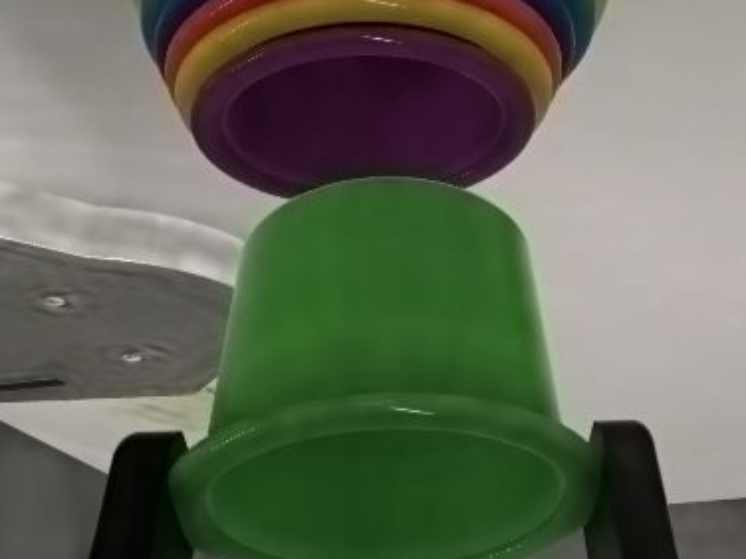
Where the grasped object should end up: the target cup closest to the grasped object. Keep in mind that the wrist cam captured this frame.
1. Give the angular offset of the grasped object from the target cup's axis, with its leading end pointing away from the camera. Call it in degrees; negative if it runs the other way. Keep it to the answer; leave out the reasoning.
11

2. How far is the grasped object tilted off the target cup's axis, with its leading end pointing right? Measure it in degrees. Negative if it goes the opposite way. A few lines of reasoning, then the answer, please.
Leading end at [386, 254]
30 mm back along its center line: [386, 457]
If it were straight, that would be at [388, 471]
The difference has a component of 2.3 px left
At about 7.53 px/mm, that's 2.3 / 7.53 = 0.3 mm
Its back end leans asin(0.3 / 30) = 1° that way, so its leading end points right
Final answer: 1

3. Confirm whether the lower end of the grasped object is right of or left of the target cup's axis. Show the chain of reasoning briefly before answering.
Leading end at [386, 254], target cup at [365, 137]
Gap along the axis ≈ 21.4 mm
Pushed straight in, it lands at [384, 132]
Its miss has a component of 18.9 px right
Scale that way ≈ 5.84 px/mm
Offset = 18.9 / 5.84 = 3.2 mm
Final answer: Right

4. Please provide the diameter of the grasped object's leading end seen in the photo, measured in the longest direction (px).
275

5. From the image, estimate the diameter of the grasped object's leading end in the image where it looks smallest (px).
157

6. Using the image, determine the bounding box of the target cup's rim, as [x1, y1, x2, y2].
[219, 59, 508, 200]

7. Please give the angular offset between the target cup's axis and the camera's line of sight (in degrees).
61

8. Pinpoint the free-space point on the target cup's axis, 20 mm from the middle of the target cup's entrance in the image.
[365, 250]

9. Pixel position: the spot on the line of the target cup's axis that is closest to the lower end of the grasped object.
[365, 259]
